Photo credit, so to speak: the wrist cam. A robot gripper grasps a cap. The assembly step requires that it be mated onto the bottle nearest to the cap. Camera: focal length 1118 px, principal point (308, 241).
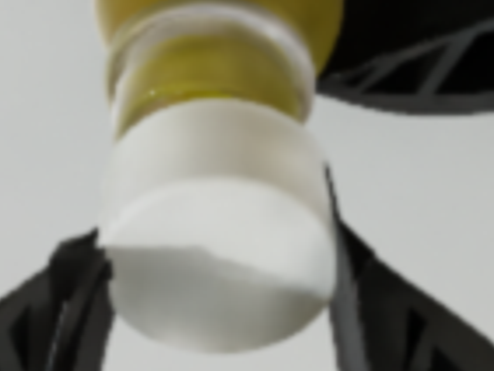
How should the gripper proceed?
Swing the cap's rear end 3 degrees left and 5 degrees to the far side, pivoting on its leading end. Shift the cap 2.1 mm left and 3.0 mm to the far side. Then guide it straight on.
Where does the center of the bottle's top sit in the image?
(208, 157)
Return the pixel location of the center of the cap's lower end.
(219, 191)
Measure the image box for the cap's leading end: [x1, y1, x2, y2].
[103, 96, 334, 273]
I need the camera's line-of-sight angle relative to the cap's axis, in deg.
40 degrees
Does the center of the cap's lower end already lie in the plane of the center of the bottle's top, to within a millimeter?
No
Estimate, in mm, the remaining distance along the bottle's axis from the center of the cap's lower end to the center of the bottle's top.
9.7 mm
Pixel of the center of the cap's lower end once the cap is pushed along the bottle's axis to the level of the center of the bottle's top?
(223, 143)
